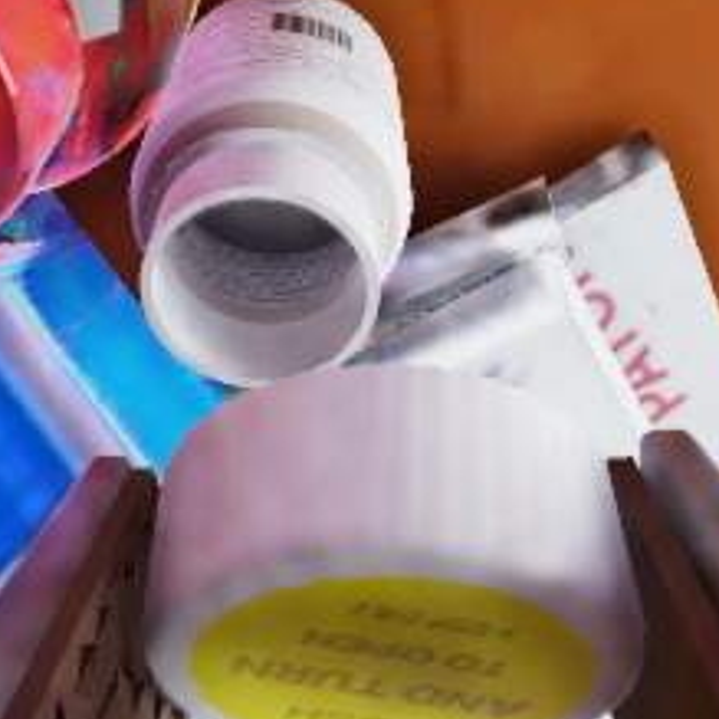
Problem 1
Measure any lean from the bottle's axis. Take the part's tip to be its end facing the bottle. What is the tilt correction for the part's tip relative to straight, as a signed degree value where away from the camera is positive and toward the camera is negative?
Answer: +11°
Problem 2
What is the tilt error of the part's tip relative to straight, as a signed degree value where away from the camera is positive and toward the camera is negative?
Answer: -11°
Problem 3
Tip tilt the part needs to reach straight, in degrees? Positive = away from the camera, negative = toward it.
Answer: +11°
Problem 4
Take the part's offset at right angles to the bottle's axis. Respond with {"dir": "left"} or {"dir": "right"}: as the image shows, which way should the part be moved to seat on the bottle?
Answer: {"dir": "left"}
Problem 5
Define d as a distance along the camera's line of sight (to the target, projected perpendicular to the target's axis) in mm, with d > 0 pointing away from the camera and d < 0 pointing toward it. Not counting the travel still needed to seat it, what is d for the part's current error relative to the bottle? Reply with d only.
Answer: -7.6
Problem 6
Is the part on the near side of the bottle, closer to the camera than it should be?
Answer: Yes
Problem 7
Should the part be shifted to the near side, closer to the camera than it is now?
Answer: No
